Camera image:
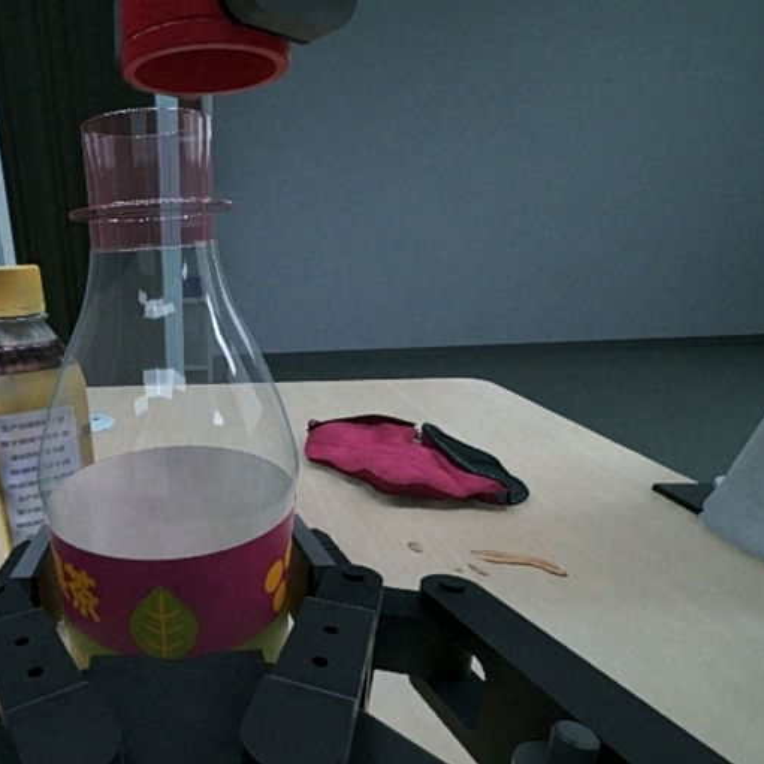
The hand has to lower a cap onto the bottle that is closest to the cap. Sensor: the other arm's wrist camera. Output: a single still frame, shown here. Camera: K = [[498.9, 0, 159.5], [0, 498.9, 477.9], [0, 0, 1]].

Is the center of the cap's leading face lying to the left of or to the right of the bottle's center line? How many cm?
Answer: right, 1.1 cm
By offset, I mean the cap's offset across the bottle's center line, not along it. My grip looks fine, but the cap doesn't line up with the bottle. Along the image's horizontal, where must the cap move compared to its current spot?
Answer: To the left of it.
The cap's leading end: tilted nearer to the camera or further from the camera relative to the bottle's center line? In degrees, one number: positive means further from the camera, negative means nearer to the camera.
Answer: -0.2
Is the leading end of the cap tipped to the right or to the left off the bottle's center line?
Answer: left
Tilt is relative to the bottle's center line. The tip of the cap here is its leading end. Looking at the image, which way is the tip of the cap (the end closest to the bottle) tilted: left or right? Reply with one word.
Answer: left
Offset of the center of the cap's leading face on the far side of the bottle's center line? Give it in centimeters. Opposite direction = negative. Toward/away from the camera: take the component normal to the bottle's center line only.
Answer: -0.3
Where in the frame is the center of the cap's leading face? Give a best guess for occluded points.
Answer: (204, 73)
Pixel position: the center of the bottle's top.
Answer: (146, 122)
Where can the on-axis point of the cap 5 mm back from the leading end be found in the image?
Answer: (205, 37)
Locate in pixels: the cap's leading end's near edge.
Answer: (209, 43)
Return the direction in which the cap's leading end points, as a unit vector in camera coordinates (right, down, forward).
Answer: [0.02, 0.91, 0.42]
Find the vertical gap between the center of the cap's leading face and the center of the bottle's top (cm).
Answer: 0.6 cm
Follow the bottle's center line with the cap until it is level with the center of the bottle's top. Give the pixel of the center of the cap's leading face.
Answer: (205, 115)
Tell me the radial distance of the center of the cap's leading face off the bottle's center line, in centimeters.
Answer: 1.1 cm
